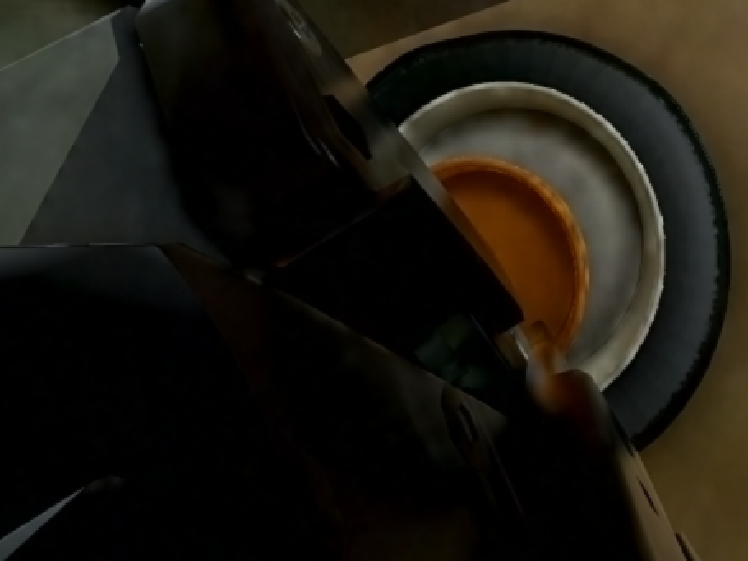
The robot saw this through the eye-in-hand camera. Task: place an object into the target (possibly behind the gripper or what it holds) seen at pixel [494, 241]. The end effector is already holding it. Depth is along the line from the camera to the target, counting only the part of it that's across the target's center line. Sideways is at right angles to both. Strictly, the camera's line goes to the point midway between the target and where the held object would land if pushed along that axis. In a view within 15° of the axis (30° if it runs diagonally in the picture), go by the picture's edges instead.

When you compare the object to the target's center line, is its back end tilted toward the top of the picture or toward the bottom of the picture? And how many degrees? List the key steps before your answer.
Leading end at [484, 266]
10 mm back along its center line: [470, 274]
If it were straight, that would be at [470, 274]
The difference has a component of 0.0 px toward the bottom of the picture
At about 4.05 px/mm, that's 0.0 / 4.05 = 0.0 mm
Its back end leans asin(0.0 / 10) = 0° that way
Answer: 0°

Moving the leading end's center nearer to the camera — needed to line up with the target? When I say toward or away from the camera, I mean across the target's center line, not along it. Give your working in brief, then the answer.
Leading end at [484, 266], target at [494, 241]
Gap along the axis ≈ 4.6 mm
Pushed straight in, it lands at [489, 263]
Its miss has a component of 12.5 px further from the camera
Scale that way ≈ 3.33 px/mm
Offset = 12.5 / 3.33 = 3.8 mm
Answer: yes

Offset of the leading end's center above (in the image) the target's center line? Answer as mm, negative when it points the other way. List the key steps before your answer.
Leading end at [484, 266], target at [494, 241]
Gap along the axis ≈ 4.6 mm
Pushed straight in, it lands at [489, 263]
Its miss has a component of 18.4 px toward the bottom of the picture
Scale that way ≈ 3.57 px/mm
Offset = 18.4 / 3.57 = 5.2 mm
Answer: -5.2
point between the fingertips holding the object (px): [522, 366]
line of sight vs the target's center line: 20°
